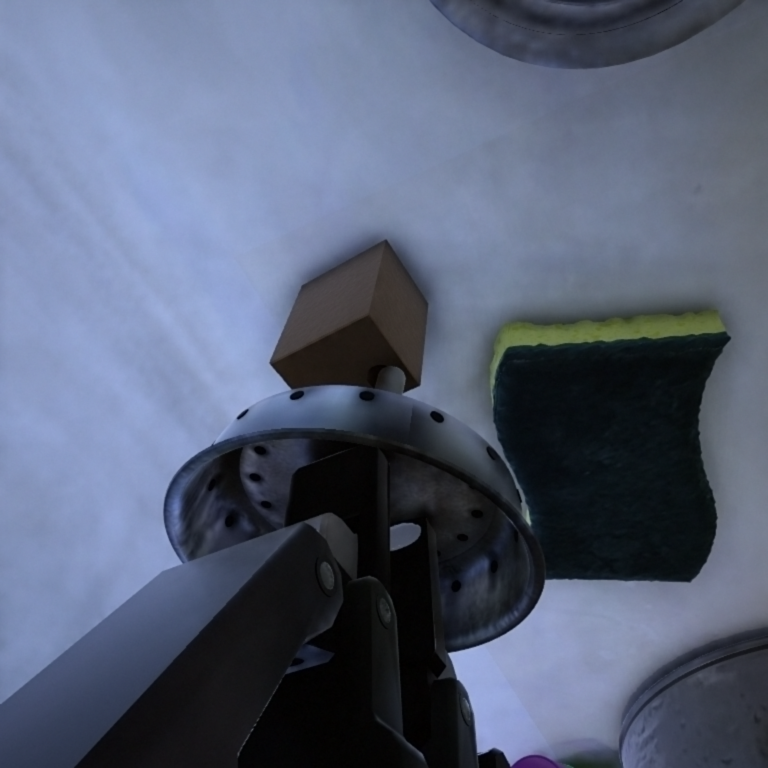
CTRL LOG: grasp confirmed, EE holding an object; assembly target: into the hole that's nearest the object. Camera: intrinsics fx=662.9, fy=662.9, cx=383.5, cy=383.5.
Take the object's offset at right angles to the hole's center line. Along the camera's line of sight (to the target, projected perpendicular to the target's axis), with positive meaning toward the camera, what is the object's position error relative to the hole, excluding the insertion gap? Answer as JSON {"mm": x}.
{"mm": 3}

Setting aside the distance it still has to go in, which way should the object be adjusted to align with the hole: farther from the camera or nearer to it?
Farther

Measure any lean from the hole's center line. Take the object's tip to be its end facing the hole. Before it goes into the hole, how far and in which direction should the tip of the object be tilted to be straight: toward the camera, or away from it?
6° away from the camera

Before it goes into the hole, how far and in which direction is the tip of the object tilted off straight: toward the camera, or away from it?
6° toward the camera

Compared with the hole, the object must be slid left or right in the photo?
Left

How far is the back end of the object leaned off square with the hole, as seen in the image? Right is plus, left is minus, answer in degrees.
-3°

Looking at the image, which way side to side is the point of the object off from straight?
Right
